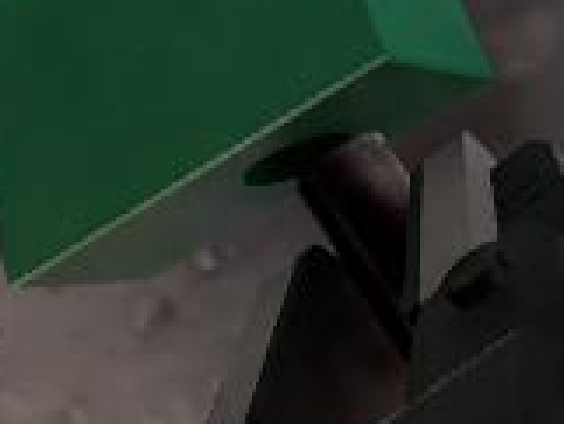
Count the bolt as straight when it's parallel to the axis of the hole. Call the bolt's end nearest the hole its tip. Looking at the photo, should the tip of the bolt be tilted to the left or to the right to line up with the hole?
To the right.
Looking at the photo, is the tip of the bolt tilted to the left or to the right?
To the left.
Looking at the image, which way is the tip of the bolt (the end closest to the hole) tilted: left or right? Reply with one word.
left
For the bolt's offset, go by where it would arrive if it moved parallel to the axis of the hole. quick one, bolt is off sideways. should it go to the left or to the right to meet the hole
to the left
